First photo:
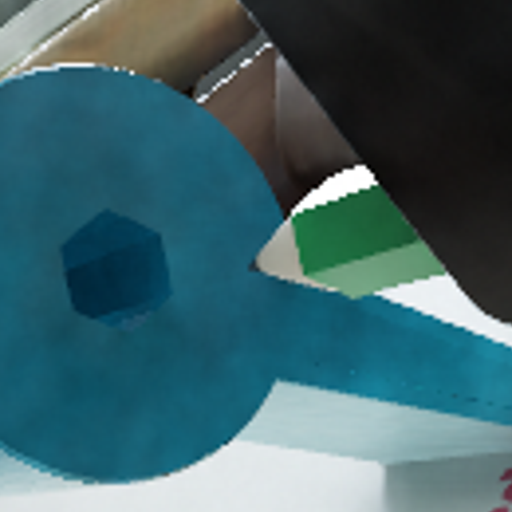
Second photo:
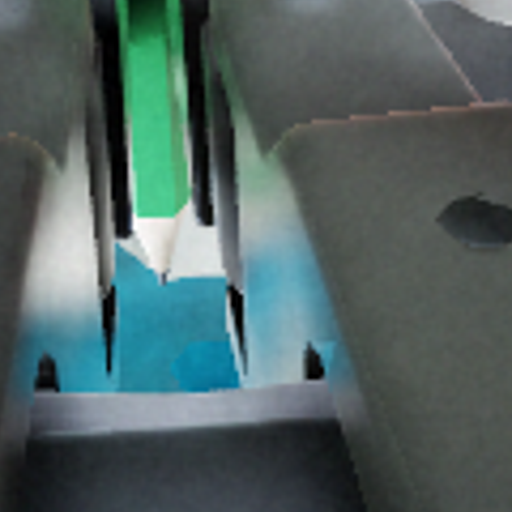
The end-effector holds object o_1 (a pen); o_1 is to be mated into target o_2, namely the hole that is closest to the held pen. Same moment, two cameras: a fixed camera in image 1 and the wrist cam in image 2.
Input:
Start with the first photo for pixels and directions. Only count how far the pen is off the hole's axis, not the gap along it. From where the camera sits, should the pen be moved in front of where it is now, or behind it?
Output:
in front
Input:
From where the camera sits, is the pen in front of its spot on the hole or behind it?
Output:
behind
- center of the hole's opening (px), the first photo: (117, 270)
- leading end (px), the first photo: (250, 267)
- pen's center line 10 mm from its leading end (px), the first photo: (328, 242)
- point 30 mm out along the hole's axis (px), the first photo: (356, 180)
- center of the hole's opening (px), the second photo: (210, 367)
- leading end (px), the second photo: (163, 285)
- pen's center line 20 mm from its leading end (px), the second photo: (151, 127)
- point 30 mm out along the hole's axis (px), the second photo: (195, 126)
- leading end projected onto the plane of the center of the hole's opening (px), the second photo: (167, 337)
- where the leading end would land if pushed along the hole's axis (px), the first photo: (201, 283)
